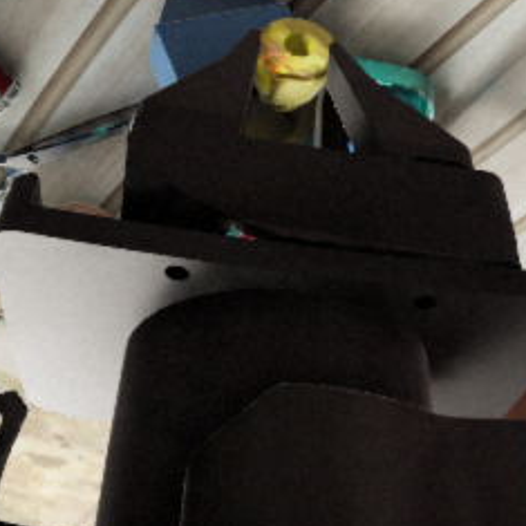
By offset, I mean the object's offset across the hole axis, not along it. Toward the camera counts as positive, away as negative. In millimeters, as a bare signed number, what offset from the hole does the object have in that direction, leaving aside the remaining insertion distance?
-4

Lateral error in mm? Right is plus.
4 mm
